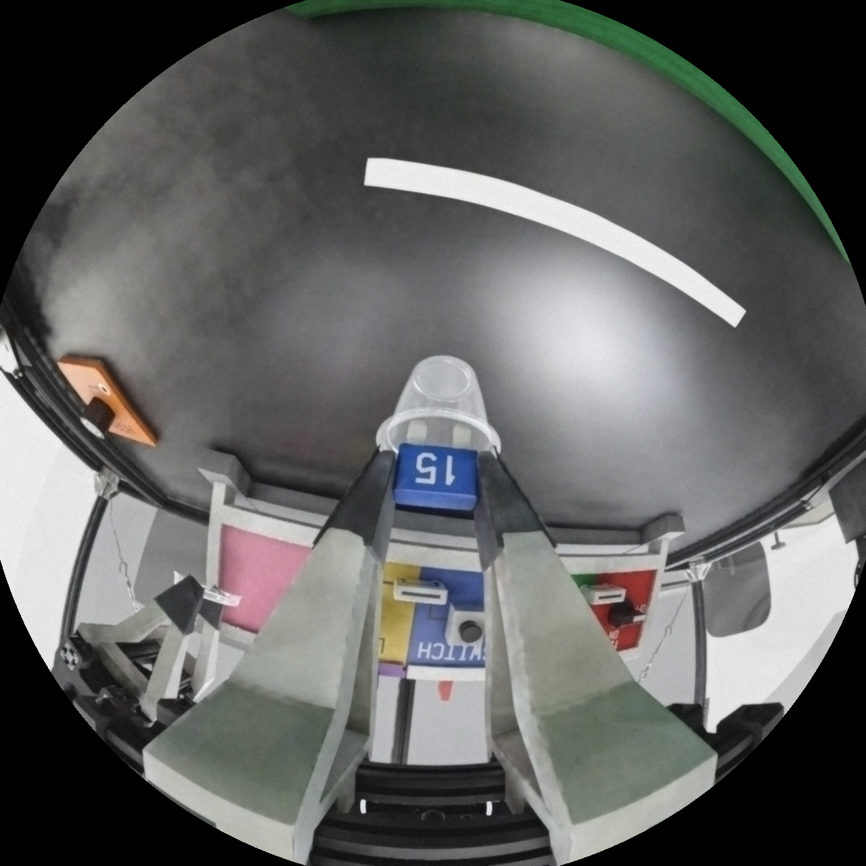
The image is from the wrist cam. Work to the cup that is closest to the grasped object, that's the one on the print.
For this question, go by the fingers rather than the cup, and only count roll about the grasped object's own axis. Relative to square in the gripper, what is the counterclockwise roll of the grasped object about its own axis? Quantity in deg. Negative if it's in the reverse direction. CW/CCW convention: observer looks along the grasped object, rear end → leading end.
-3
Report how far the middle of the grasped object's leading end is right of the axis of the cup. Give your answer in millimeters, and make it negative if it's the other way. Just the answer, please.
0.1
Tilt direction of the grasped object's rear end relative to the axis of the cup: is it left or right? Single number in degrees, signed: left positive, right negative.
0
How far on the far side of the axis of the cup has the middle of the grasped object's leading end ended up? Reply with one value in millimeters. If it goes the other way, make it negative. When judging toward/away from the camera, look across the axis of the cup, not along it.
-23.4
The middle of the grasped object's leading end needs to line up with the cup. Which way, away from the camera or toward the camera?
away
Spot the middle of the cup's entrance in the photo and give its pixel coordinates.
(437, 450)
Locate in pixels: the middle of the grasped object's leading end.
(440, 422)
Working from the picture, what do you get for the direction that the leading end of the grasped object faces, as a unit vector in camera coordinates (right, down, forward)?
[0.08, -0.81, 0.58]
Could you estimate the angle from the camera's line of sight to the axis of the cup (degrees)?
58°
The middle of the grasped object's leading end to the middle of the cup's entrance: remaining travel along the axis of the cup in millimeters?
5.2 mm
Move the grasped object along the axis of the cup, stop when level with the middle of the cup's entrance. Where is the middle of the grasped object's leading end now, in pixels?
(441, 407)
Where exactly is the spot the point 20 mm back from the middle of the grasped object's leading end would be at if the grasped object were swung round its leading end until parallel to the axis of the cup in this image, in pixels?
(434, 487)
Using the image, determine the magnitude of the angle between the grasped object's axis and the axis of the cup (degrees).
0°
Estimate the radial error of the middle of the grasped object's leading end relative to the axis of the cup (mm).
23.4 mm
